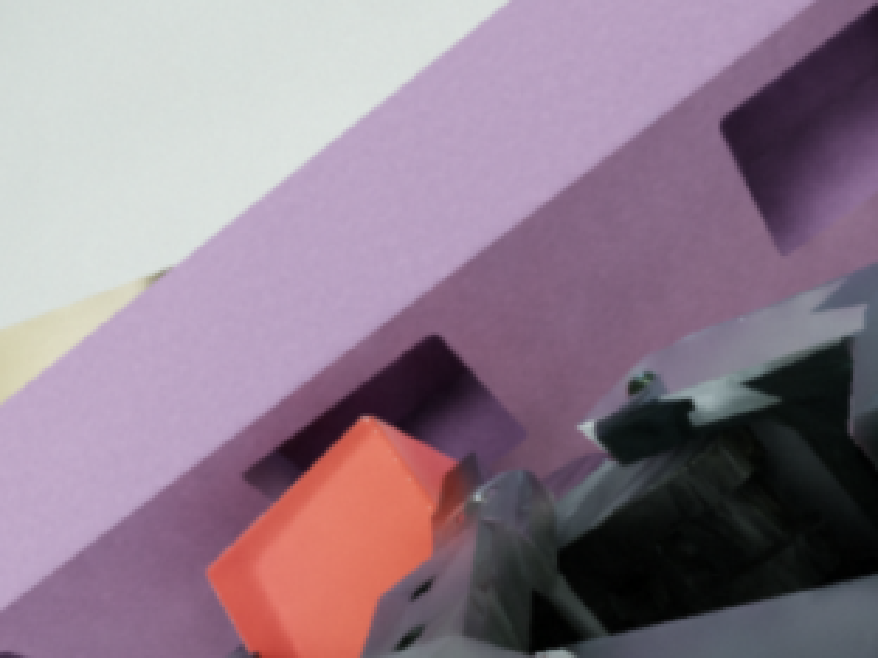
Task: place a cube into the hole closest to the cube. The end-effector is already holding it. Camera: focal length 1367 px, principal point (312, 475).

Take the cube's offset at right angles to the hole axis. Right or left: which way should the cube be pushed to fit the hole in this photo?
It should be pushed to the right.
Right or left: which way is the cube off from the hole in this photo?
It's off to the left.
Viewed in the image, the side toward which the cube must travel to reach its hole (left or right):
Right
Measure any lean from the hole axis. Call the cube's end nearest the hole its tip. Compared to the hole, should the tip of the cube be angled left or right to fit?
Right.
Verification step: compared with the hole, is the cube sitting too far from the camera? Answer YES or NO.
NO
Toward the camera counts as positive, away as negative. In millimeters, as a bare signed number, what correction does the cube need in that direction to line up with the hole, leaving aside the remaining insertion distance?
-4.3
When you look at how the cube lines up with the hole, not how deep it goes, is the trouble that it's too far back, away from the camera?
No
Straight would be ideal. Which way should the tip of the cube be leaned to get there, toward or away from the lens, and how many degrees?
Away from the lens, 4°
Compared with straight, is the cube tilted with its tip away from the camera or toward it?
It's tilted with its tip toward the camera.
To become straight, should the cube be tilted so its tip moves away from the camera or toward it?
It should be tilted so its tip moves away from the camera.
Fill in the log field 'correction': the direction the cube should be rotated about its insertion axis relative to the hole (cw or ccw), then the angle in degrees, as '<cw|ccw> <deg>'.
cw 8
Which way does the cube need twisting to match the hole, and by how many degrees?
Clockwise, 8°
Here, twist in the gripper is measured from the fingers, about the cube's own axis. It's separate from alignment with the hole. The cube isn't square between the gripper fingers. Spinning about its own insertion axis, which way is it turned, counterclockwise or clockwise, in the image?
counterclockwise
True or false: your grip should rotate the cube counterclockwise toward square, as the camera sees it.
False
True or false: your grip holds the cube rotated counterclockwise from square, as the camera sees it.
True
